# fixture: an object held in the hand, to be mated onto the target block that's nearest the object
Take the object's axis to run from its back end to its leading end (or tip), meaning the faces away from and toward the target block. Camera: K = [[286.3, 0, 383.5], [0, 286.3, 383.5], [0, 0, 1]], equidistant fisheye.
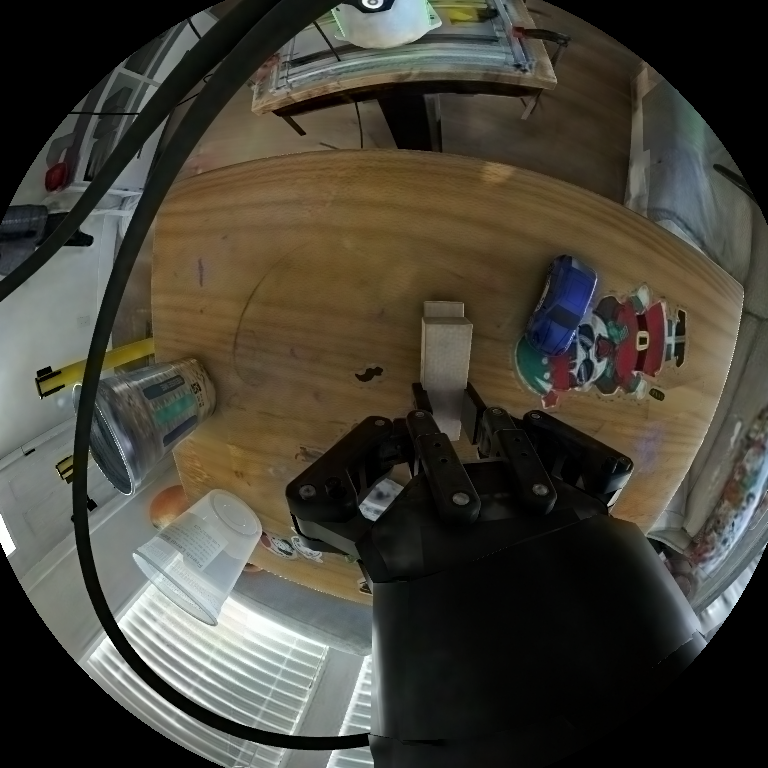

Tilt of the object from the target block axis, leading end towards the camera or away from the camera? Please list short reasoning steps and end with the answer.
Leading end at [440, 377]
10 mm back along its center line: [443, 385]
If it were straight, that would be at [440, 383]
The difference has a component of 2.8 px away from the camera
At about 1.67 px/mm, that's 2.8 / 1.67 = 1.7 mm
Its back end leans asin(1.7 / 10) = 10° that way, so its leading end points towards the camera
So: Towards
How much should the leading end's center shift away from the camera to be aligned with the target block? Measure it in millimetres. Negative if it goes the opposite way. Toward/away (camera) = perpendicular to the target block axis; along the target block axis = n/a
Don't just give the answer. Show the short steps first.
Leading end at [440, 377], target block at [442, 362]
Gap along the axis ≈ 12.9 mm
Pushed straight on, it lands at [440, 371]
Its miss has a component of 9.5 px away from the camera
Scale that way ≈ 1.51 px/mm
Offset = 9.5 / 1.51 = 6.3 mm
So: -6.3
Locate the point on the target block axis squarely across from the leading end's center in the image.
[442, 367]
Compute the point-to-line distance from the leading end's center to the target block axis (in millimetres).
6.4 mm
